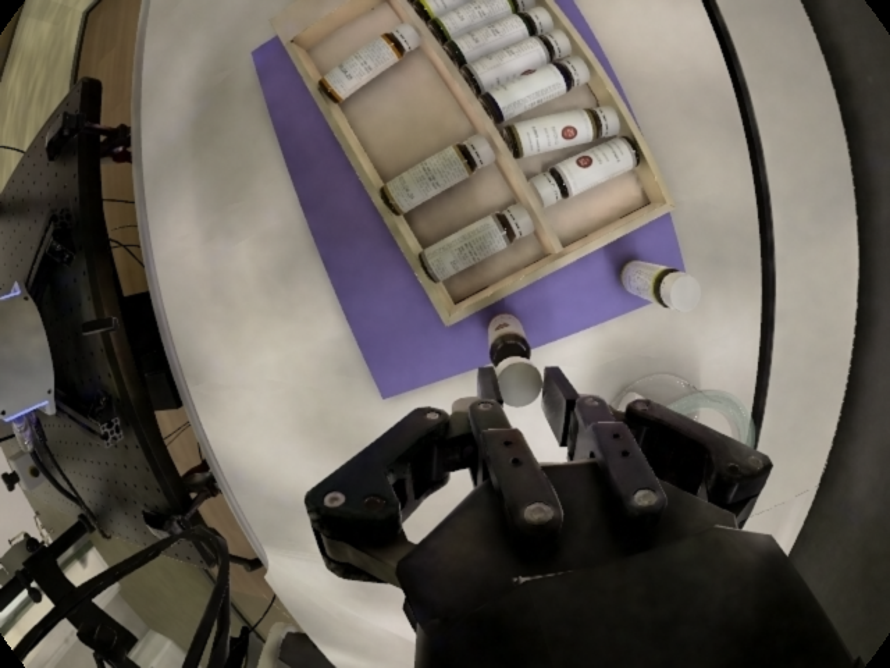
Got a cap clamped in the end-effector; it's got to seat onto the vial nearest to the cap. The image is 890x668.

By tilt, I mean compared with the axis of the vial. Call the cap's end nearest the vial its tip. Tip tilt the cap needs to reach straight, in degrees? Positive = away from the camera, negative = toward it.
-5°

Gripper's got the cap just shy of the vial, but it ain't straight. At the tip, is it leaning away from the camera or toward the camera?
Away

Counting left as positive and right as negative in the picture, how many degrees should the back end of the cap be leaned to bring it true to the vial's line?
6°

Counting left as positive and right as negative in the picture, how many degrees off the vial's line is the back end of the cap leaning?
-6°

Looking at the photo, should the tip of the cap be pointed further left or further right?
It should be pointed further right.
